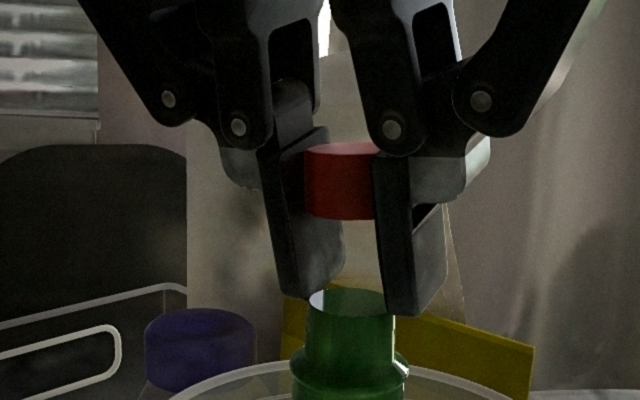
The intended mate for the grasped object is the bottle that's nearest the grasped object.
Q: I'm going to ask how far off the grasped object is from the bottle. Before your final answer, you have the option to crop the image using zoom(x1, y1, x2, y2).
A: zoom(220, 80, 520, 380)
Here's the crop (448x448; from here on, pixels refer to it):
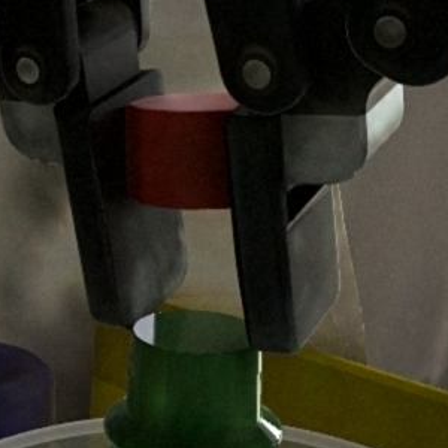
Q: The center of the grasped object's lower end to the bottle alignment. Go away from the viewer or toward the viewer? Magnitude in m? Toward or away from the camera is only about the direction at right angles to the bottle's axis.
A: 0.0031 m toward
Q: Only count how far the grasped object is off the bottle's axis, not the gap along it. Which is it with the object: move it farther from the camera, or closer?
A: Move it closer to the camera, 3.1 mm.
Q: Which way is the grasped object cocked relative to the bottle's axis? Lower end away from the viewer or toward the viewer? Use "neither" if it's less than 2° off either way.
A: neither
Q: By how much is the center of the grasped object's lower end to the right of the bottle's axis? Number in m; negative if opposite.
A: 0.0001
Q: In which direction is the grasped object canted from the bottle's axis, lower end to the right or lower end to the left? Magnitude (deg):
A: 5° right
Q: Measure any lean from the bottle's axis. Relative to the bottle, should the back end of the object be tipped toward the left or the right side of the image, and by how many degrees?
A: Toward the right side, 5 degrees
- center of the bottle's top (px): (197,330)
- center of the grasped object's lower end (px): (205,193)
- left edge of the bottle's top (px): (131,326)
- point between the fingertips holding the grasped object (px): (216,315)
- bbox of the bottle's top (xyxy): [131, 309, 263, 354]
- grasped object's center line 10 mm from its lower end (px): (204,129)
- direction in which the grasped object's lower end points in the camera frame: [0.03, 0.98, 0.19]
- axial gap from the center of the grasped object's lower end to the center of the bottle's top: 0.0210 m
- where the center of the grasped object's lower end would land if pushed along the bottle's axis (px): (198,324)
